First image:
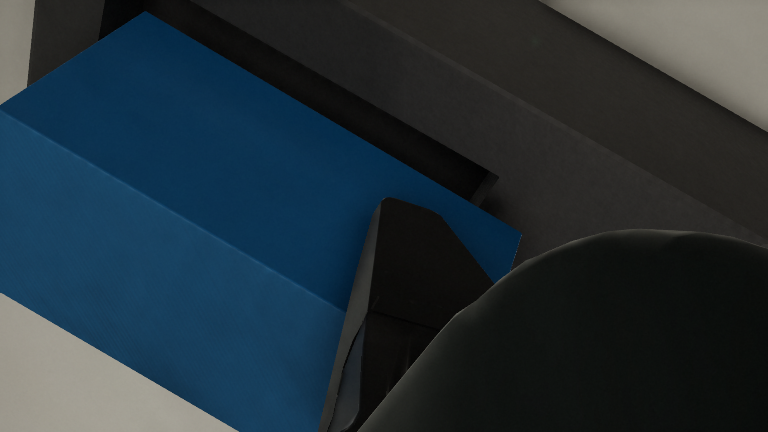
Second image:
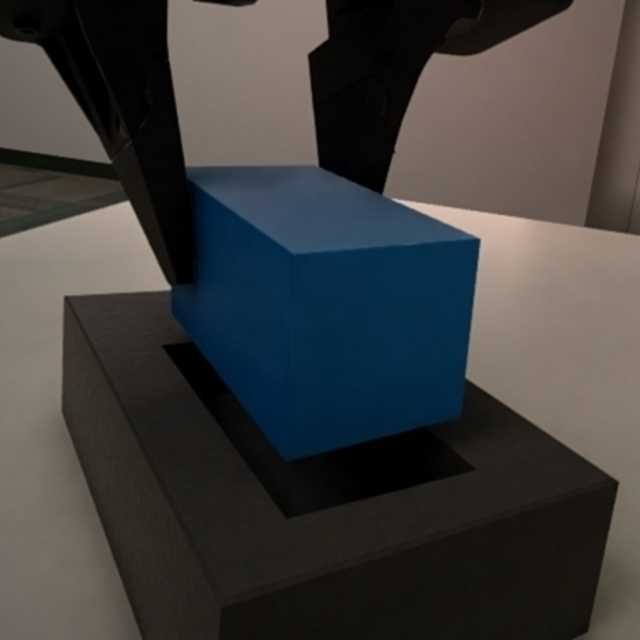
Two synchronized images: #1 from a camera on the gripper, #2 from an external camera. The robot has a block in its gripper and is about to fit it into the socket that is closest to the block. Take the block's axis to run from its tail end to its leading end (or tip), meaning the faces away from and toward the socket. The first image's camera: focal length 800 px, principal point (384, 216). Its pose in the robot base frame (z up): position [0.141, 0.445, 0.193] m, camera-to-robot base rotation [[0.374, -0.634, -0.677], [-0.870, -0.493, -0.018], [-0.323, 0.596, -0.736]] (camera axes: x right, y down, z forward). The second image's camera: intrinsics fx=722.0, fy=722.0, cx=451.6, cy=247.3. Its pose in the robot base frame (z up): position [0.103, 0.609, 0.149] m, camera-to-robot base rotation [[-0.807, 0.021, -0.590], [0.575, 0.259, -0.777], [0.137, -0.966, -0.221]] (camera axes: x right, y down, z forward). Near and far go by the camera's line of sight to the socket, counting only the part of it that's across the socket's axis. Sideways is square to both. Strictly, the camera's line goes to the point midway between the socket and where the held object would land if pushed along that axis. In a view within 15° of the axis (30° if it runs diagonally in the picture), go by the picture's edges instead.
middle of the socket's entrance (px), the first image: (275, 145)
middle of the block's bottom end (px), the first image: (298, 195)
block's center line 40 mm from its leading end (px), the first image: (199, 328)
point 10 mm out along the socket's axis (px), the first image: (253, 172)
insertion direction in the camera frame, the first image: [0.32, -0.60, 0.74]
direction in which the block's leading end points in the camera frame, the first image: [0.31, -0.55, 0.77]
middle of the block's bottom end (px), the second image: (299, 359)
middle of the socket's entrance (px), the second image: (300, 400)
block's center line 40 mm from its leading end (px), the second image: (306, 198)
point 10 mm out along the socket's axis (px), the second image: (304, 360)
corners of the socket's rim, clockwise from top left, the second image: (161, 345), (309, 330), (477, 469), (286, 519)
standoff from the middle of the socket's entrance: 6 mm
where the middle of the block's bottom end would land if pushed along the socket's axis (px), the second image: (297, 382)
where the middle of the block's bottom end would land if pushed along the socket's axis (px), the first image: (310, 178)
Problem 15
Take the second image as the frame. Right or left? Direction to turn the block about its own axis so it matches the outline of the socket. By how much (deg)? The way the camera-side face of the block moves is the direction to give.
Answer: right, 1°
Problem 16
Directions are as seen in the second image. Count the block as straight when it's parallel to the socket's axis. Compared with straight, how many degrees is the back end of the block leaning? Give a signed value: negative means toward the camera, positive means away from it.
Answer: -2°
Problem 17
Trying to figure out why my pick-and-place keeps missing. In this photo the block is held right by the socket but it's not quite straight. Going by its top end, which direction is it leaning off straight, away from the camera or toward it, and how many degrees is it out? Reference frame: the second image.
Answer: Toward the camera, 2°
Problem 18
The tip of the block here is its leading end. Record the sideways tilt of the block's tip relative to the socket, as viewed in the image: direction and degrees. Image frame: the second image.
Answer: Right, 3°
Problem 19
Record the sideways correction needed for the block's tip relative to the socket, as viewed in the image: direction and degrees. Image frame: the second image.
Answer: Left, 3°
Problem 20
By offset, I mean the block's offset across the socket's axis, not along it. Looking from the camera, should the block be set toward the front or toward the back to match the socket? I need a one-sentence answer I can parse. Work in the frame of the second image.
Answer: It should be set toward the front.
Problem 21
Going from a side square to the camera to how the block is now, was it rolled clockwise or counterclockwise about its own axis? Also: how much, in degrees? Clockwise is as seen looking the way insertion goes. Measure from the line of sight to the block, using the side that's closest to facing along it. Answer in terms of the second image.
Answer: counterclockwise, 24°
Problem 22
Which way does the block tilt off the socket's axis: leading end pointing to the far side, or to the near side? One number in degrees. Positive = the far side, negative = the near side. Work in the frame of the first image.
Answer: 3
